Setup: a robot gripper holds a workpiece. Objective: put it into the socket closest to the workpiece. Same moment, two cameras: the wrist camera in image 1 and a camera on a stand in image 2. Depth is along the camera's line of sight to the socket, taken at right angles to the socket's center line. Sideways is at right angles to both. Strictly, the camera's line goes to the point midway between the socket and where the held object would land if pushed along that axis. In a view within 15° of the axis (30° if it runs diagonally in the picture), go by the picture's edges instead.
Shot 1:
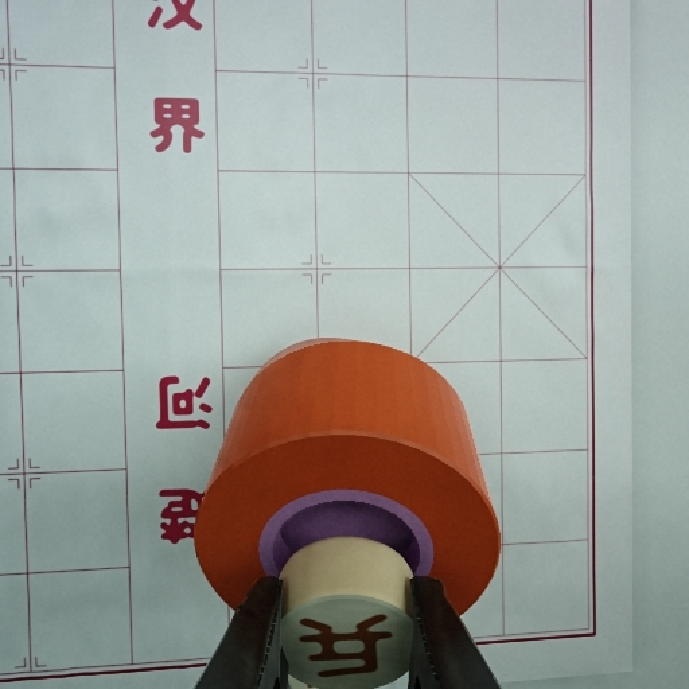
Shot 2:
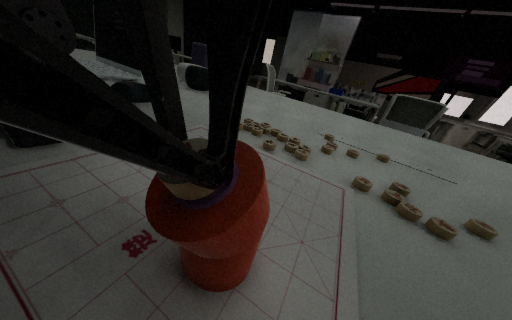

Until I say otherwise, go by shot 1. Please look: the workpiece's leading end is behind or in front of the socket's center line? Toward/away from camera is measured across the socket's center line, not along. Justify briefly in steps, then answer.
Shot 1: leading end at (346, 583), socket at (345, 555)
Shot 2: leading end at (198, 176), socket at (205, 177)
Let g be the gap along the axis, d the offset away from shot 1's camera, and s the offset to the right in shot 1
s ≈ 0.3 mm
In shot 1 it looks 4.7 mm out along the axis: 0.75 g + 0.66 d = 4.7
In shot 2 it looks -2.2 mm across the axis (right is positive): -0.92 d + 0.4 s = -2.2
Solving: g = 4.0 mm, d = 2.5 mm
So: behind

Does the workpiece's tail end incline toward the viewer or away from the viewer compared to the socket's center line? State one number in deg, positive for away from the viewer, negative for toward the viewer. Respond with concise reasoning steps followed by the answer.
Leading end at (346, 583)
10 mm back along its center line: (346, 633)
If it were straight, that would be at (344, 634)
The difference has a component of 1.0 px toward the viewer
At about 3.82 px/mm, that's 1.0 / 3.82 = 0.3 mm
Its tail end leans asin(0.3 / 10) = 2° that way, so its leading end points away from the viewer
So: -2

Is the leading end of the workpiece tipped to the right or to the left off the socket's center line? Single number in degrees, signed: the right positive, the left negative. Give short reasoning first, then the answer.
Leading end at (346, 583)
10 mm back along its center line: (346, 633)
If it were straight, that would be at (344, 634)
The difference has a component of 1.7 px to the right
At about 6.01 px/mm, that's 1.7 / 6.01 = 0.3 mm
Its tail end leans asin(0.3 / 10) = 2° that way, so its leading end points to the left
So: -2
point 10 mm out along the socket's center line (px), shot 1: (344, 603)
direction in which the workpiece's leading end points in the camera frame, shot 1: [0.00, -0.45, 0.89]
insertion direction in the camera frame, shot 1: [0.03, -0.47, 0.88]
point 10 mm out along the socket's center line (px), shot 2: (196, 163)
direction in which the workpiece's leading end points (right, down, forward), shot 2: [0.10, 0.66, 0.74]
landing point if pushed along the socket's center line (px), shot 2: (202, 181)
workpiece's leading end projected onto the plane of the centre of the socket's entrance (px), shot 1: (347, 565)
